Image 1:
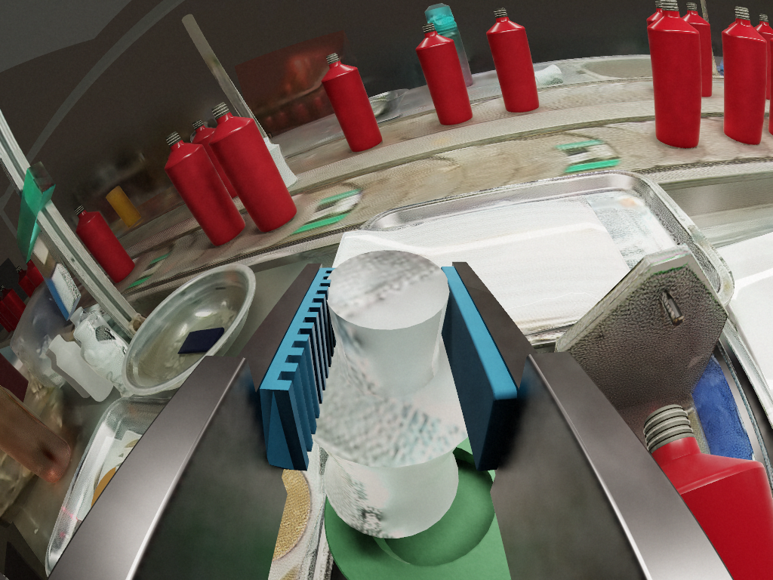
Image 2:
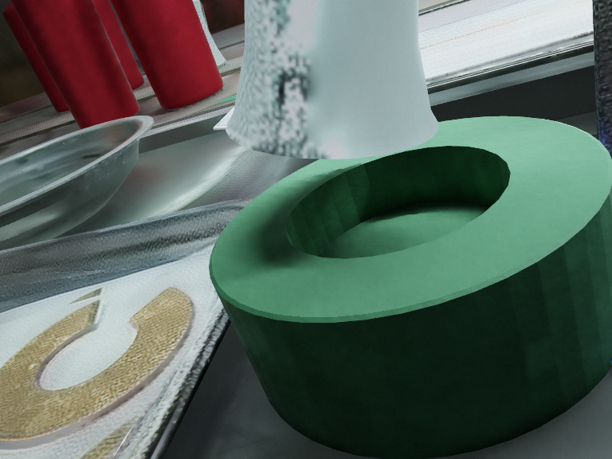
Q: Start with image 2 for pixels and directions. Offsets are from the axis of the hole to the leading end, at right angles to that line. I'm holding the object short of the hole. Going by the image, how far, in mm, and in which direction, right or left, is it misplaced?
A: 10.3 mm, left

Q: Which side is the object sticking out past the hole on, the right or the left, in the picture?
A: left

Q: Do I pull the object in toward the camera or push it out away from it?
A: Pull it in toward the camera, 10.9 mm.

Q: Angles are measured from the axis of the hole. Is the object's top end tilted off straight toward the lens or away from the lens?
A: Toward the lens, 1.7 degrees.

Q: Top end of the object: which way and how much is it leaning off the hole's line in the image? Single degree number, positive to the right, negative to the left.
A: 17.5°

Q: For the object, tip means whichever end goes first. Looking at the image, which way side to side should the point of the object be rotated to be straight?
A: Right

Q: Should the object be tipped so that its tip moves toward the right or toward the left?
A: Its tip should move toward the right.
